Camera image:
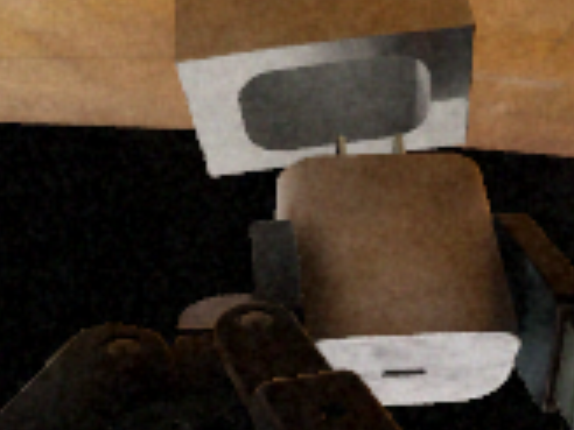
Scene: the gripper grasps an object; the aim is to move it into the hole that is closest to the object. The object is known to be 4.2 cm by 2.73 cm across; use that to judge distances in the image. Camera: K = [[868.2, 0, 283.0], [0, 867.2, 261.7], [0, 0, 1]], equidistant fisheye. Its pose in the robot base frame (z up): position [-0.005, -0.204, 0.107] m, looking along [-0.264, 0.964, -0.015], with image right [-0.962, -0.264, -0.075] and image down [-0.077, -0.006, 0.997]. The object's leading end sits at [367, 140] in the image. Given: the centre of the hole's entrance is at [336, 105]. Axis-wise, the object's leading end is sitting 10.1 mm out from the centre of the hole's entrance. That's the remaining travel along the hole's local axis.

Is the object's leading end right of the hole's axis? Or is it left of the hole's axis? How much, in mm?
5.7 mm right
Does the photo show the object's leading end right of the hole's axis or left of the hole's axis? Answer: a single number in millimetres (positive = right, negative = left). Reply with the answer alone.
+5.7
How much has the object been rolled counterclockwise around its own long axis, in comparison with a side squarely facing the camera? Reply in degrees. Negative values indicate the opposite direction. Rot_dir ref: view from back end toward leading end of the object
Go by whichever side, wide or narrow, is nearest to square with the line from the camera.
-11.9
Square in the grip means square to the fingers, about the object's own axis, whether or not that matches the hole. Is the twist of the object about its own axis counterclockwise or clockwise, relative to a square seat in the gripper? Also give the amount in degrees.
0.0°
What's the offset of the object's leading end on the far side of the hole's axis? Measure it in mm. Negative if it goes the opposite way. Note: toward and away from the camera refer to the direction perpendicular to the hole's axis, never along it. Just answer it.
+1.6
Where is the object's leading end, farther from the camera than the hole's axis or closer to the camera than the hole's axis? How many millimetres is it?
1.6 mm farther
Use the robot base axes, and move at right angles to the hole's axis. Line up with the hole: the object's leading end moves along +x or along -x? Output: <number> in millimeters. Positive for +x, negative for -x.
+5.9
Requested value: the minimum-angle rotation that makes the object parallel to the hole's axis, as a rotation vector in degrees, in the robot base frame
[-3, -2, -1]
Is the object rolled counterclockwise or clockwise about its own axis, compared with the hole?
Clockwise
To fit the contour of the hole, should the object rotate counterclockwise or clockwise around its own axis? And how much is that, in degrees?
8.3° counterclockwise
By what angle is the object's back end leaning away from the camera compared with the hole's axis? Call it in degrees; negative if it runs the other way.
-3.8
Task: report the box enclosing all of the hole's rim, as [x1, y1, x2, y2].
[238, 55, 429, 151]
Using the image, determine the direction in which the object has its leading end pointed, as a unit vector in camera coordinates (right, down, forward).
[-0.06, -0.81, 0.58]
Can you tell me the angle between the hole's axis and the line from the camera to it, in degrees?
48.5
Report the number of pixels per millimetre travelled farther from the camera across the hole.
2.9
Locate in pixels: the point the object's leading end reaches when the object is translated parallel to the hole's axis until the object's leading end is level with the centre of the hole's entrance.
[361, 106]
